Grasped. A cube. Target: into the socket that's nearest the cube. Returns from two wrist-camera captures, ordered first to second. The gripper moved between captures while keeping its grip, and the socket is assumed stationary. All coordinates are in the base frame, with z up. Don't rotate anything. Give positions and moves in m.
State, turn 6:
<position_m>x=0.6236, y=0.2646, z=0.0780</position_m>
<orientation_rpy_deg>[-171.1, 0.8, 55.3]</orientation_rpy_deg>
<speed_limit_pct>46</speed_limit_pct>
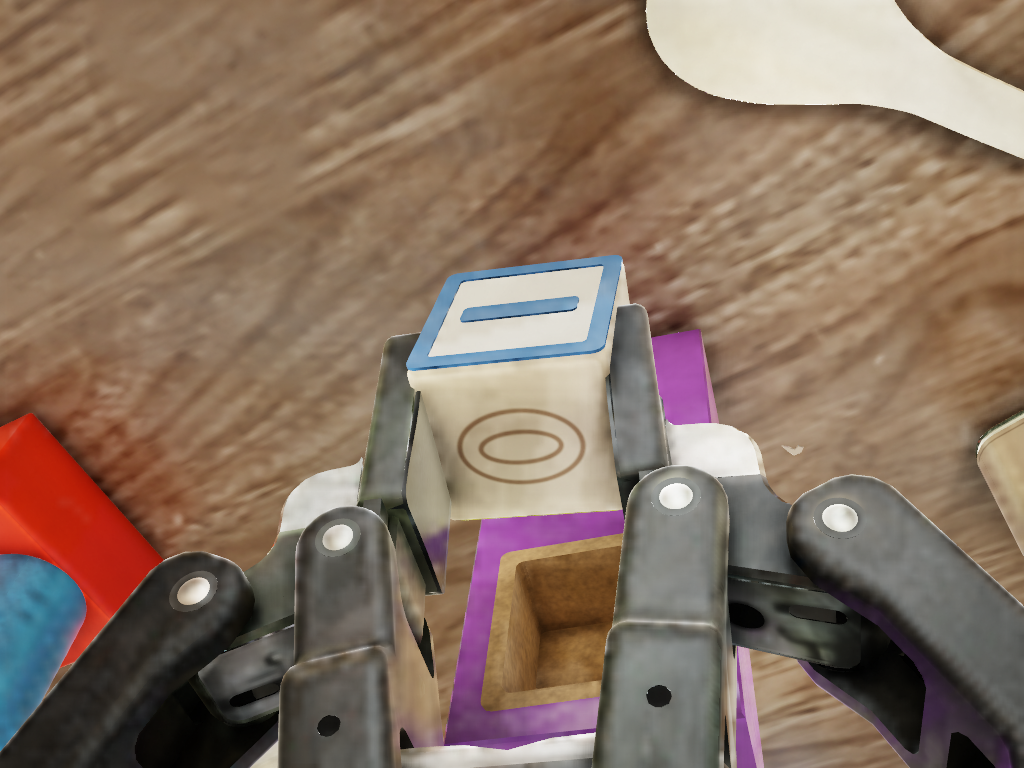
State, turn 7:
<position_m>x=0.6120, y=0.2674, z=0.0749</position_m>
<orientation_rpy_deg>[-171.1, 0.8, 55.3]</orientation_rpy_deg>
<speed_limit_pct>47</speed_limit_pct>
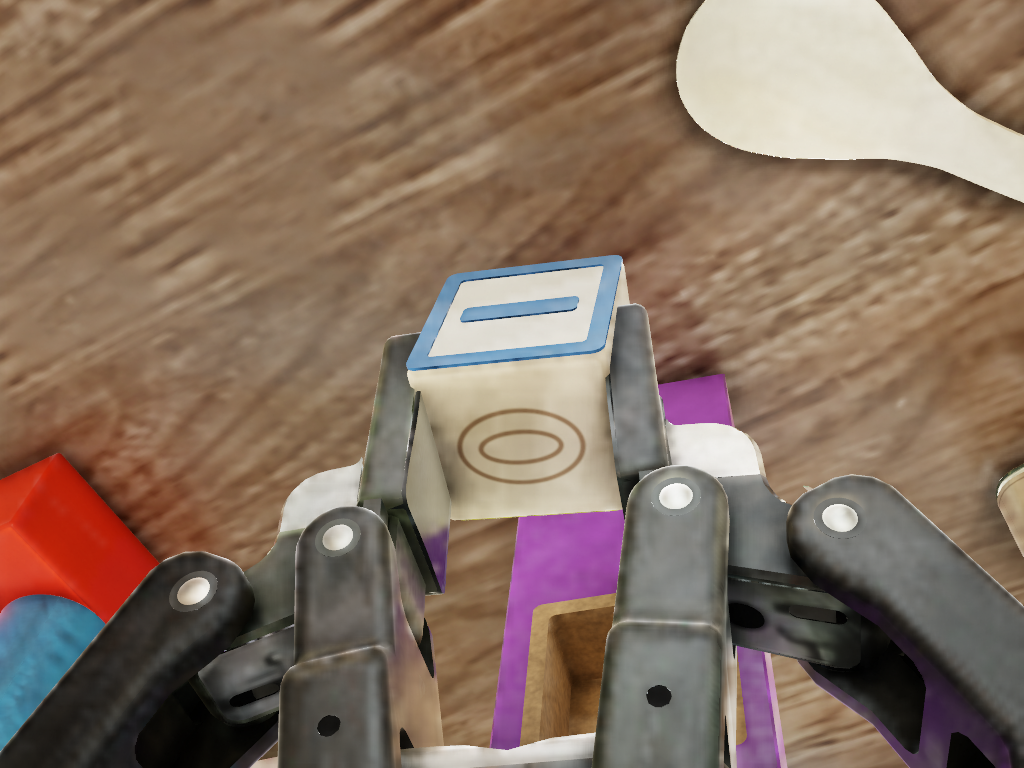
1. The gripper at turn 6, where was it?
x=0.6236, y=0.2646, z=0.0780
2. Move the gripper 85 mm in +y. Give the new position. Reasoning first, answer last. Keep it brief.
Now at x=0.6120, y=0.2674, z=0.0749
Move by x=0.0000, y=0.0850, z=0.0000
x: 0.6120 + 0.0000 = 0.6120
y: 0.2674 + 0.0850 = 0.3524
z: 0.0749 + 0.0000 = 0.0749
=> x=0.6120, y=0.3524, z=0.0749
